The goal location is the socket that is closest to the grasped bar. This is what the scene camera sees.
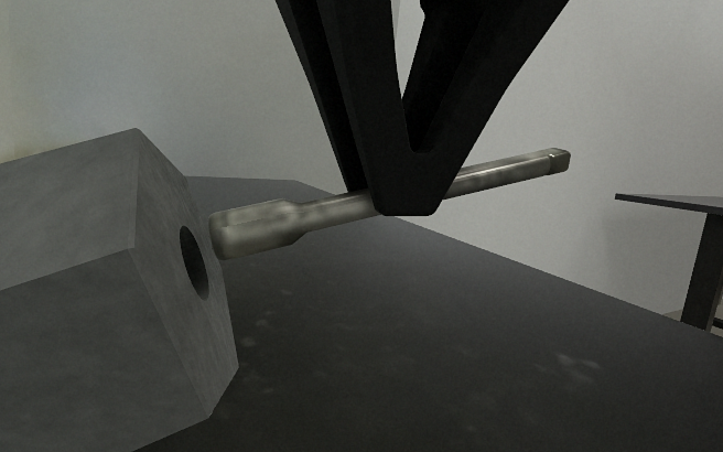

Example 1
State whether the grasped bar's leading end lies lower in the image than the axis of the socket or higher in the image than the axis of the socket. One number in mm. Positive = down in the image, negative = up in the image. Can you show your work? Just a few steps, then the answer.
Leading end at (212, 238), socket at (195, 262)
Gap along the axis ≈ 5.0 mm
Pushed straight in, it lands at (190, 245)
Its miss has a component of 17.4 px up in the image
Scale that way ≈ 4.53 px/mm
Offset = 17.4 / 4.53 = 3.8 mm
Final answer: -3.8
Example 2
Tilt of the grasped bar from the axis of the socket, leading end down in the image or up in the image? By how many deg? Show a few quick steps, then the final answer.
Leading end at (212, 238)
50 mm back along its center line: (413, 192)
If it were straight, that would be at (409, 171)
The difference has a component of 20.8 px down in the image
At about 3.95 px/mm, that's 20.8 / 3.95 = 5.3 mm
Its tail end leans asin(5.3 / 50) = 6° that way, so its leading end points up in the image
Final answer: up, 6°
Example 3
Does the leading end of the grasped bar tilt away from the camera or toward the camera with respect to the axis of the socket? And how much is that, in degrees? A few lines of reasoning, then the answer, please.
If it were straight, the grasped bar would be seen about 81° from end-on
It's seen about 82° from end-on
Its tail end leans 82 - 81 = 1° away from the camera, so its leading end points toward the camera
Final answer: toward, 1°
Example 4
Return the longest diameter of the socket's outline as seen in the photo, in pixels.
79 px
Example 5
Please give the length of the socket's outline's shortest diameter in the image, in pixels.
19 px
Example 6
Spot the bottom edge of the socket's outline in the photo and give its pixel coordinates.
(207, 300)
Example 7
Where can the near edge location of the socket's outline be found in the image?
(185, 267)
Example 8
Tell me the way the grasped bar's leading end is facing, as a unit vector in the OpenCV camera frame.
[-0.96, 0.20, -0.20]
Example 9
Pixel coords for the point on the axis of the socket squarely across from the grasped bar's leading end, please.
(217, 254)
